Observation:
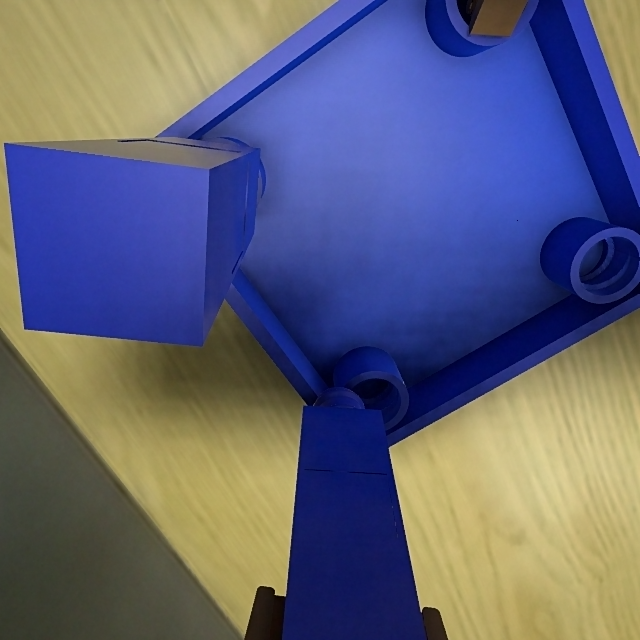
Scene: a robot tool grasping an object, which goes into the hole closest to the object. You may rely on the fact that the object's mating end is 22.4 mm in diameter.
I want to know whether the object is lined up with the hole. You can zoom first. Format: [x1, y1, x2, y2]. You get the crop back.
[200, 340, 430, 570]
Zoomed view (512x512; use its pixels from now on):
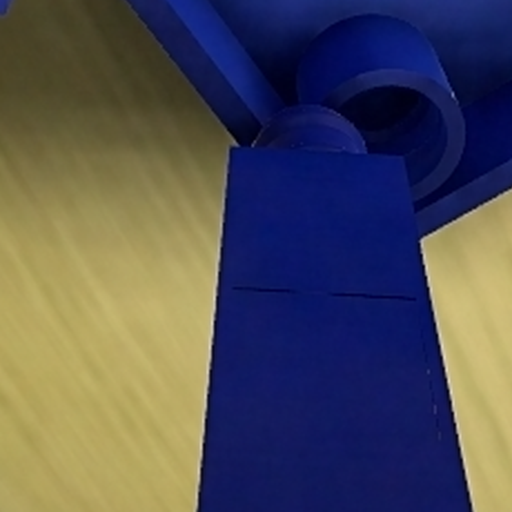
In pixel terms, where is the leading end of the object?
(307, 148)
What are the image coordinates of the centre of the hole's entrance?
(386, 140)
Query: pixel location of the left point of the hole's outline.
(325, 154)
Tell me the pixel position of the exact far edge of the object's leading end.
(318, 191)
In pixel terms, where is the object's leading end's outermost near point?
(296, 103)
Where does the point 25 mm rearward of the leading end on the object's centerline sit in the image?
(310, 224)
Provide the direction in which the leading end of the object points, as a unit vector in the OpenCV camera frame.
[0.01, -0.36, 0.93]
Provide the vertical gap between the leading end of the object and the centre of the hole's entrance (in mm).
0.8
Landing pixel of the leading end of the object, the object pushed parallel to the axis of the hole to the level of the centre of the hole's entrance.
(307, 145)
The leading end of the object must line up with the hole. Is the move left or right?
Right
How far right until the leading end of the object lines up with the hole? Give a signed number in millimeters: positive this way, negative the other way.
+15.4
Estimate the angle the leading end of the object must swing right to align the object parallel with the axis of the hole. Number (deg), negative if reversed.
-4
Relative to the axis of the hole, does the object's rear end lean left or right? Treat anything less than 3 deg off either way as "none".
Left
